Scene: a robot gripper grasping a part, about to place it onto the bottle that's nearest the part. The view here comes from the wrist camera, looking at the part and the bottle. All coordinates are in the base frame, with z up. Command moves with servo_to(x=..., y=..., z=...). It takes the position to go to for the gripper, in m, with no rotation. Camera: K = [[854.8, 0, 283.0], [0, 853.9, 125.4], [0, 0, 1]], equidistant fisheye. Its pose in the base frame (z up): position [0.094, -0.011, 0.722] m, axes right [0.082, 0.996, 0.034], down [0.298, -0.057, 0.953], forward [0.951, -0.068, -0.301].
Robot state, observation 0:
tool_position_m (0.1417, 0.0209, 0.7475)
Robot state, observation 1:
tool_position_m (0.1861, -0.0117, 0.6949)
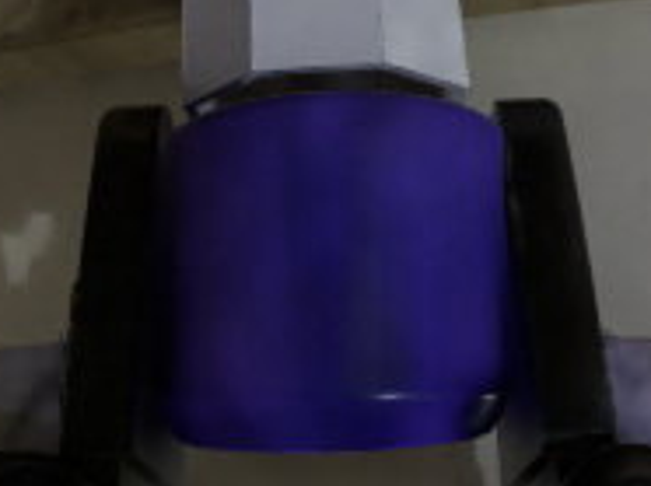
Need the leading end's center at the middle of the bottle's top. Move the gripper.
servo_to(x=0.1863, y=-0.0120, z=0.6919)

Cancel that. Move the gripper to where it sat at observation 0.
servo_to(x=0.1417, y=0.0209, z=0.7475)

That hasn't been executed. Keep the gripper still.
servo_to(x=0.1861, y=-0.0117, z=0.6949)
